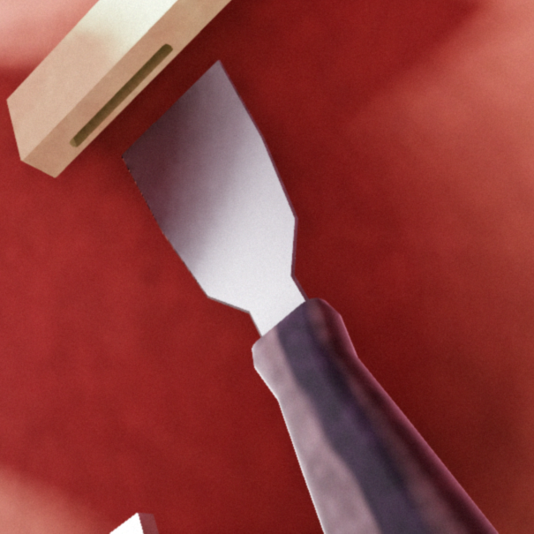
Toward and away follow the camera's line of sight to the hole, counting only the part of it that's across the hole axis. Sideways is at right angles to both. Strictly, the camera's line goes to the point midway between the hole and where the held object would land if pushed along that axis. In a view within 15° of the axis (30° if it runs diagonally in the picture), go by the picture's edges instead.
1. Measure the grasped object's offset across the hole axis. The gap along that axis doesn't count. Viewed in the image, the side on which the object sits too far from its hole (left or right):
Right
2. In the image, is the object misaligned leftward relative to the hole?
No
